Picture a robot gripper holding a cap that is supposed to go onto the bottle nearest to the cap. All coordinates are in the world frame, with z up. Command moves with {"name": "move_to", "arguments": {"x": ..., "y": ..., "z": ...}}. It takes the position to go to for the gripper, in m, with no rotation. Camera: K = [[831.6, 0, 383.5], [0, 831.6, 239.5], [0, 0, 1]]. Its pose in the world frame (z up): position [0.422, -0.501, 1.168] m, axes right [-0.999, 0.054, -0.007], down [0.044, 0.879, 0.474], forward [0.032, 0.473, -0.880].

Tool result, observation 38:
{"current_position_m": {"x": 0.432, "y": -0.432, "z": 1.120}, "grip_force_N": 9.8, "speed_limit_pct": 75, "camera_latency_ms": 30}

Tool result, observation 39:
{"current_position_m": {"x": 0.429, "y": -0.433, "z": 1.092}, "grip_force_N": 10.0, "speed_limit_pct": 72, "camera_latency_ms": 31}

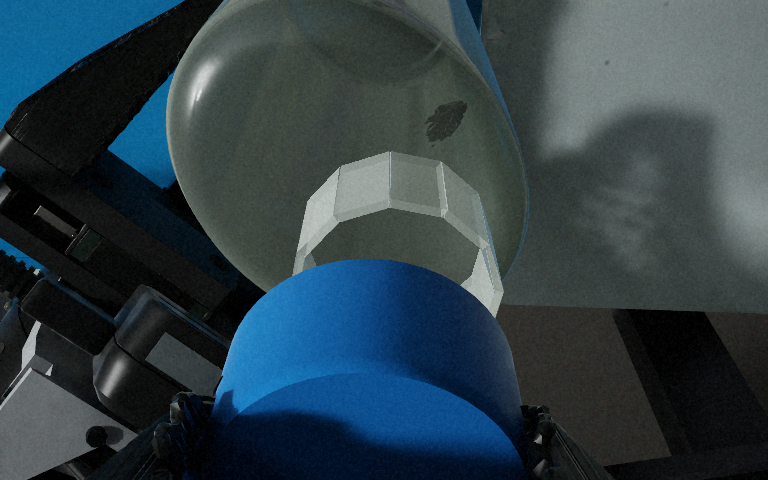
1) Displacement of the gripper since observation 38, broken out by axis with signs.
{"x": -0.003, "y": -0.001, "z": -0.028}
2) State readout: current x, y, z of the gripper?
{"x": 0.429, "y": -0.433, "z": 1.092}
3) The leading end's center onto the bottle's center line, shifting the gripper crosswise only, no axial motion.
{"name": "move_to", "arguments": {"x": 0.426, "y": -0.435, "z": 1.092}}
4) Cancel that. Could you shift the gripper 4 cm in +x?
{"name": "move_to", "arguments": {"x": 0.469, "y": -0.433, "z": 1.092}}
